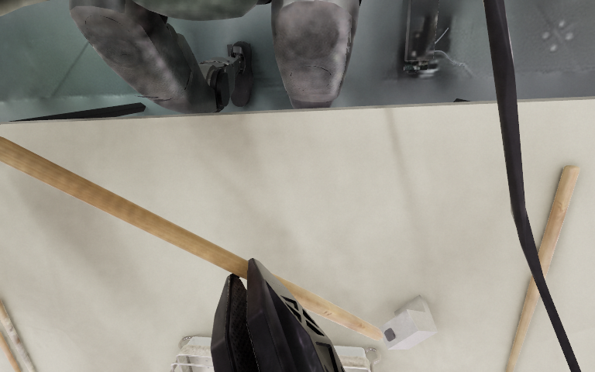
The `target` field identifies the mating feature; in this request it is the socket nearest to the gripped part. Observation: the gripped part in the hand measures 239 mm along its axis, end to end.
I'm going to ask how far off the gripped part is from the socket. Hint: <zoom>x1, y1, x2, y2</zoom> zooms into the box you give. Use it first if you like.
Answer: <zoom>320, 272, 420, 372</zoom>
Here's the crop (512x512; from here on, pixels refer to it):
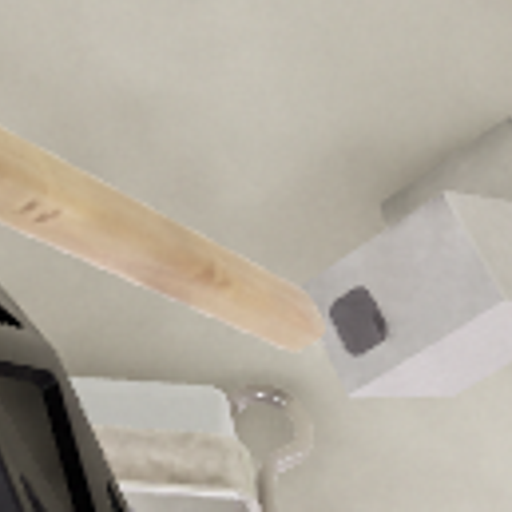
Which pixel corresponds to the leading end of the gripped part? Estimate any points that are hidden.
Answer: (300,322)
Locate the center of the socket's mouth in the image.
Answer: (357,321)
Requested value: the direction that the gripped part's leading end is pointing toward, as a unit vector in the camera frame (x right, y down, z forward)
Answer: [0.54, 0.52, 0.67]
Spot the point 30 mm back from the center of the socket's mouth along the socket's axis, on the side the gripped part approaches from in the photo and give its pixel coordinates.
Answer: (252,316)
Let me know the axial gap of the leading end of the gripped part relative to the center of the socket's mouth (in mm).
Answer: 18.2 mm
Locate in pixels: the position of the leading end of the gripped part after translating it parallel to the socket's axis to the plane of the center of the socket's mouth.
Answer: (362,324)
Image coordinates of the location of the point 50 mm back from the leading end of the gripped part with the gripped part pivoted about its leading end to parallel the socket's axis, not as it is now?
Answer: (93,313)
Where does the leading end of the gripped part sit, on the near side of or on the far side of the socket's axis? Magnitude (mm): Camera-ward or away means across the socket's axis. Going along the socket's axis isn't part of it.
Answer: Near side, 0.7 mm
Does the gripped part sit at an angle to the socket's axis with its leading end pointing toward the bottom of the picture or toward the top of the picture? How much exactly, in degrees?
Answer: Down, 8 degrees
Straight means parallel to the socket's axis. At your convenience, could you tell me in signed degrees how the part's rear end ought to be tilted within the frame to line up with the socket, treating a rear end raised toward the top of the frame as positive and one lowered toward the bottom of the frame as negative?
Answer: -8°
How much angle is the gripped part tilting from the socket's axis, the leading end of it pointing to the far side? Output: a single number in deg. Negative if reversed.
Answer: 12
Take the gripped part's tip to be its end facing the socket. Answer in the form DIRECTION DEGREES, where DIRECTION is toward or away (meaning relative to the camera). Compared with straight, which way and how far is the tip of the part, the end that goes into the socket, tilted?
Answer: away 12
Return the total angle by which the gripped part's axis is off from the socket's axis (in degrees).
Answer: 14 degrees
